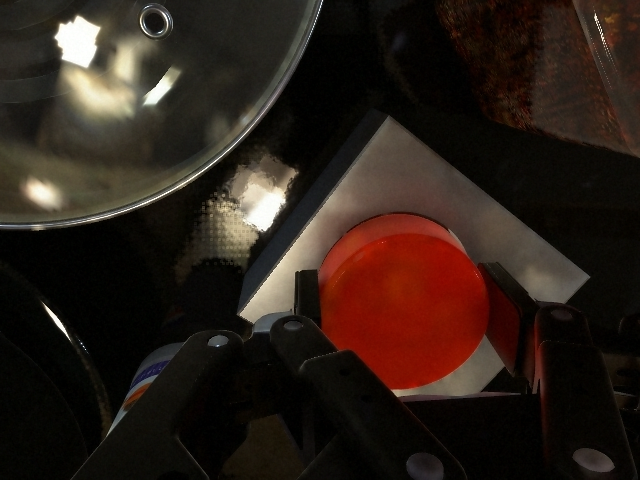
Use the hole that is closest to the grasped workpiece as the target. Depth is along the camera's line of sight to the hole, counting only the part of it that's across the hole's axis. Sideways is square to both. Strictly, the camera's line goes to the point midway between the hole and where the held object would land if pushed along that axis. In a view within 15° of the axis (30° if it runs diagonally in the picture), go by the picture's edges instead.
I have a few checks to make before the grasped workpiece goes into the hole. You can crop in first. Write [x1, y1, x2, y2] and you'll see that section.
[250, 130, 550, 430]
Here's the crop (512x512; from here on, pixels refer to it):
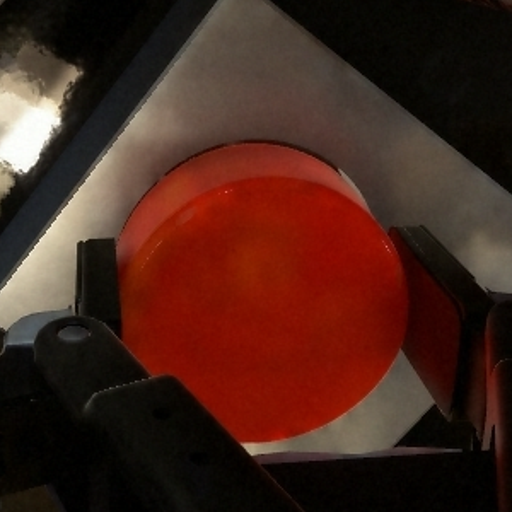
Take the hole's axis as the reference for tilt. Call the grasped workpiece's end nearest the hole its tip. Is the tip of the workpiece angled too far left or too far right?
Too far right
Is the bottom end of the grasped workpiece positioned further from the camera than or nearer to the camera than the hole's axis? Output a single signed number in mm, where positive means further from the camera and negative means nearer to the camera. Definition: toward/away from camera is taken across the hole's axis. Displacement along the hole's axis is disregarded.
-0.6
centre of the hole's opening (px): [244, 269]
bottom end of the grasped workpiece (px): [243, 271]
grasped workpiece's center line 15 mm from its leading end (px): [256, 303]
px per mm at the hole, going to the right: 4.7
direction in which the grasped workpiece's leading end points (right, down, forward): [-0.03, -0.32, 0.95]
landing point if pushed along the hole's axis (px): [241, 267]
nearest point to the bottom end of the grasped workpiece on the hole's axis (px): [246, 272]
